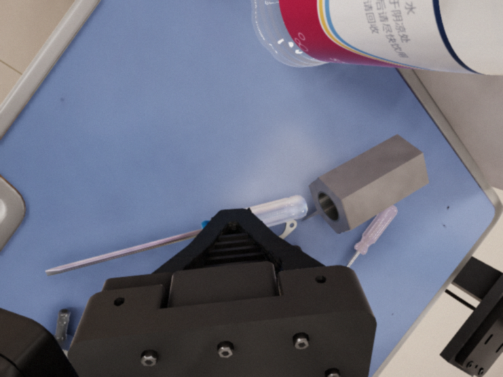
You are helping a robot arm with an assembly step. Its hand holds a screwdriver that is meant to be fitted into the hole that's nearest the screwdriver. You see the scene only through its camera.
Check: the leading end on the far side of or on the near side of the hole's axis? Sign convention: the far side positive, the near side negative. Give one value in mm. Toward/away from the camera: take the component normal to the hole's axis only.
-5.3
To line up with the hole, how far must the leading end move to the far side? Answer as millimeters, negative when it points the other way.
5.3
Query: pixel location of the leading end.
[305, 204]
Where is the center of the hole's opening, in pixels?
[328, 206]
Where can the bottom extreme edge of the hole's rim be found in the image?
[336, 220]
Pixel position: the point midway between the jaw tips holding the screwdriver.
[234, 220]
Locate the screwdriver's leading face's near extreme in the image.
[308, 202]
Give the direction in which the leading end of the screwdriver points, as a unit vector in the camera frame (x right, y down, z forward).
[0.95, -0.23, 0.22]
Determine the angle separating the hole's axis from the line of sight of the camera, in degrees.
67°
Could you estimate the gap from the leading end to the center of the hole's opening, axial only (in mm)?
12.8 mm
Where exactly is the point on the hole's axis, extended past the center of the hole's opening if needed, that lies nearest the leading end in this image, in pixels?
[309, 217]
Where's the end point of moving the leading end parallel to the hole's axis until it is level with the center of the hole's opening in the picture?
[324, 193]
